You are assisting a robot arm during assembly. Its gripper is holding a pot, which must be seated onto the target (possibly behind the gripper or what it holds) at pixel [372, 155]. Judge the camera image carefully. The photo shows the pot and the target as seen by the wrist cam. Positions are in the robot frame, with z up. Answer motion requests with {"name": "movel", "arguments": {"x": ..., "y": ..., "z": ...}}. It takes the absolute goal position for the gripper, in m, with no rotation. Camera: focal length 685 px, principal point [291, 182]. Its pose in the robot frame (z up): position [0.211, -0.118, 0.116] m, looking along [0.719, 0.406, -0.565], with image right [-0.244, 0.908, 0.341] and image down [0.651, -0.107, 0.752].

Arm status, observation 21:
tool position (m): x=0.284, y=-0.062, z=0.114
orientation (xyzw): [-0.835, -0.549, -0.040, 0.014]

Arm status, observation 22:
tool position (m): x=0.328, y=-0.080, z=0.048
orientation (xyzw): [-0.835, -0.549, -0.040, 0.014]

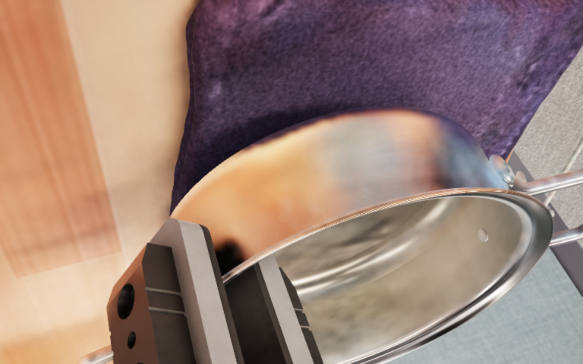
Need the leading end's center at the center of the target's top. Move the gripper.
{"name": "movel", "arguments": {"x": 0.322, "y": -0.060, "z": 0.036}}

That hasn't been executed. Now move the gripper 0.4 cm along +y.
{"name": "movel", "arguments": {"x": 0.328, "y": -0.076, "z": 0.048}}

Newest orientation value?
[-0.835, -0.549, -0.040, 0.014]
